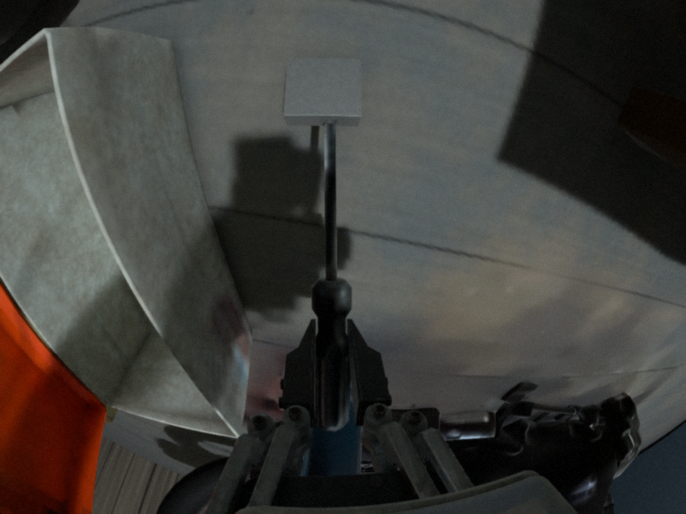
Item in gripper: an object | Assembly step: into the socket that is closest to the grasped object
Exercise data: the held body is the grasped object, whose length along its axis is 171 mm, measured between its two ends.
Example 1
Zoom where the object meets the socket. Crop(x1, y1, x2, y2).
crop(280, 90, 380, 190)
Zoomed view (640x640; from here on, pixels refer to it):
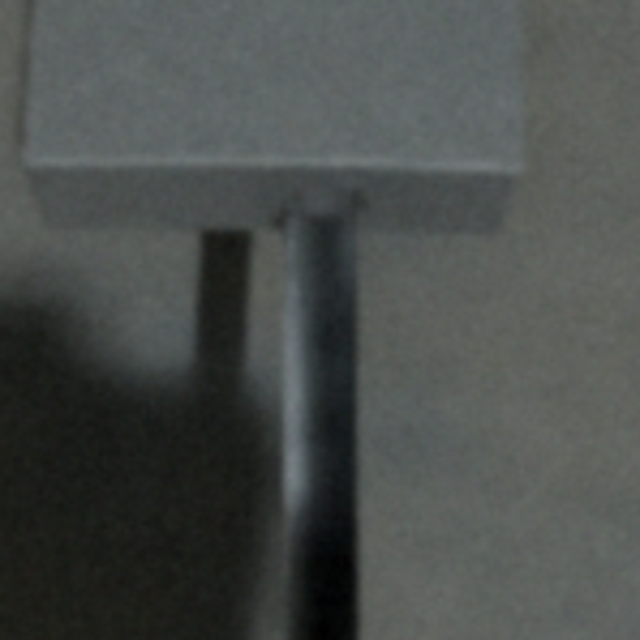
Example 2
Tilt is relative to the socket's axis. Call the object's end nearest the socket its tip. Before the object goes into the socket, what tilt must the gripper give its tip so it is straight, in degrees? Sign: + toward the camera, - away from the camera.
-4°
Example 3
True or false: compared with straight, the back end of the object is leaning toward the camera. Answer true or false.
false
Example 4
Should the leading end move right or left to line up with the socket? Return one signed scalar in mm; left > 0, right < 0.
-0.1
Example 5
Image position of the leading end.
(321, 216)
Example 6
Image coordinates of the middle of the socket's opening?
(323, 202)
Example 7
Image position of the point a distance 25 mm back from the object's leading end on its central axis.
(316, 523)
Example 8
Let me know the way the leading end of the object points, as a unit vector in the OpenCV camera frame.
[0.01, -0.99, -0.15]
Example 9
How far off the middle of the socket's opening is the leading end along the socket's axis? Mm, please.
2.0 mm
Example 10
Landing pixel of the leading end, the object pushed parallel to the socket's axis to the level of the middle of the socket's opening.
(322, 193)
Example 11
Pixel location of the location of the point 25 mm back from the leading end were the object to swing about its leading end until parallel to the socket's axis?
(315, 519)
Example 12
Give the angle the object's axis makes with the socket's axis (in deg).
4 degrees
